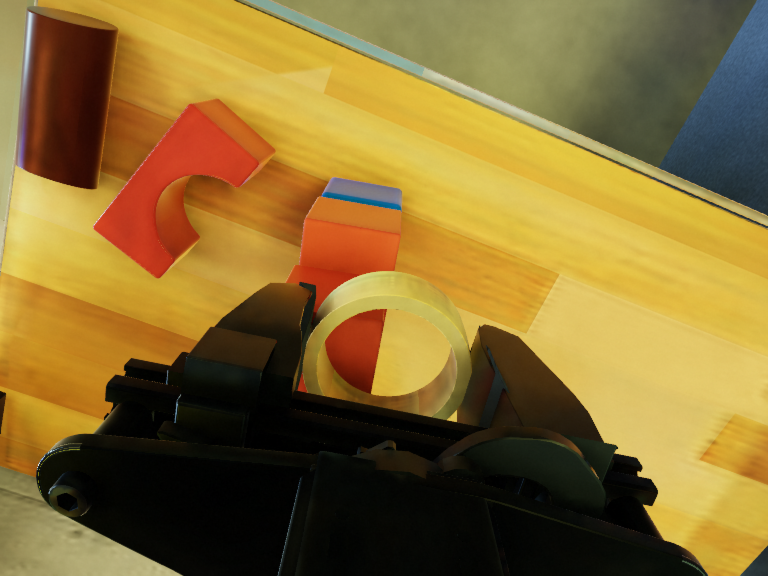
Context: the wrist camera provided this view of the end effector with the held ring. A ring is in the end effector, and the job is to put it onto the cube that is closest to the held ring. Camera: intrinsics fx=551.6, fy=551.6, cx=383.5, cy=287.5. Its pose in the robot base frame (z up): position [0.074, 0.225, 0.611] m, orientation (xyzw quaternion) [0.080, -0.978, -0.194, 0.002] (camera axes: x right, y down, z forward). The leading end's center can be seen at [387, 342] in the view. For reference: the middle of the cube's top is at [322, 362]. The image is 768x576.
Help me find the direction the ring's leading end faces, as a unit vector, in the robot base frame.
[0.00, -0.01, -1.00]

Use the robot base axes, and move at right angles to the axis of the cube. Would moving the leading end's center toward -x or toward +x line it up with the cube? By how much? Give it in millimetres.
16.5 mm +x

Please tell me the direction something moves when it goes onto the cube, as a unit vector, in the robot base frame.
[0.00, 0.00, -1.00]

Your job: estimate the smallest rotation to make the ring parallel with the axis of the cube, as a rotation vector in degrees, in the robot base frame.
[1, 0, 0]

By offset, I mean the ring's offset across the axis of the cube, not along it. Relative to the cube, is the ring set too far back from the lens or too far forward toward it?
Too far forward toward the lens, 9.2 mm.

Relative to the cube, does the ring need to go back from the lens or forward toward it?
Back from the lens, 9.2 mm.

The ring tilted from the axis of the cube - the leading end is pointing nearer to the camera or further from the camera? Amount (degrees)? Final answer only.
1° nearer

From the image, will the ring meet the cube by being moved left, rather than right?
Yes

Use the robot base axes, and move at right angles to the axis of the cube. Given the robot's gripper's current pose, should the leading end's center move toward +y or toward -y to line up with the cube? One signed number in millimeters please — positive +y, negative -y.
9.3
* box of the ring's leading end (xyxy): [311, 270, 465, 407]
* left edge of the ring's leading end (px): [311, 330]
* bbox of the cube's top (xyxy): [264, 304, 384, 414]
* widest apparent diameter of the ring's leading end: 154 px
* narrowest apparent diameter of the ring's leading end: 136 px
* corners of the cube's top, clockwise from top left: [272, 304], [384, 322], [368, 414], [264, 399]
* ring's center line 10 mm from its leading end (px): [387, 361]
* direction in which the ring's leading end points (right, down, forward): [0.03, -0.39, 0.92]
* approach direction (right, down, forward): [0.03, -0.38, 0.92]
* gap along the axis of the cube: 0.7 mm
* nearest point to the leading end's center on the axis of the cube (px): [322, 363]
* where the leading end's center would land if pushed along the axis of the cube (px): [387, 341]
